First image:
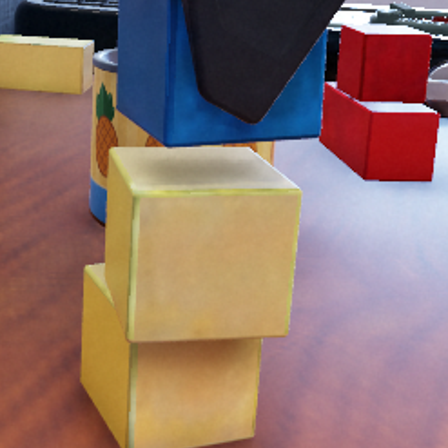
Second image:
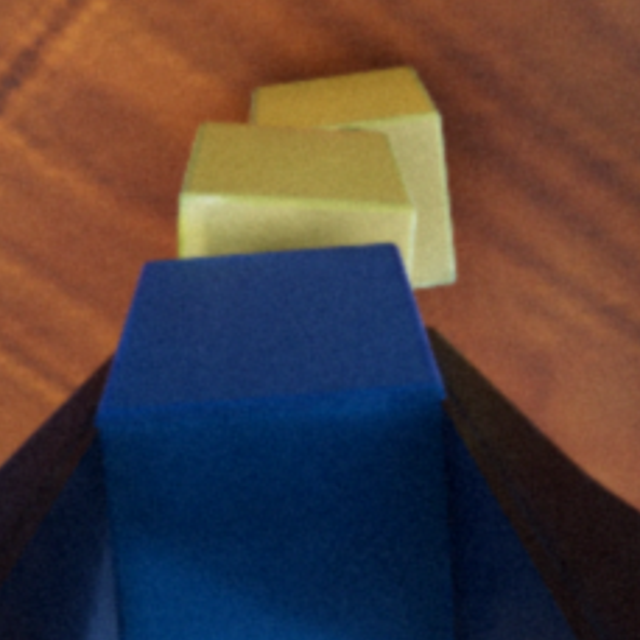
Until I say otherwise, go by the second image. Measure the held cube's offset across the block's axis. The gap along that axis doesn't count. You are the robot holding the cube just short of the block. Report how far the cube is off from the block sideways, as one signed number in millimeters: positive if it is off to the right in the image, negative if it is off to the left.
-2 mm
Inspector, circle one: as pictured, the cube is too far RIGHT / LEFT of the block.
Left
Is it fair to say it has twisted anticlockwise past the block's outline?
Yes
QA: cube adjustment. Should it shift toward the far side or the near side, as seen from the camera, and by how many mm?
Near side, 2 mm
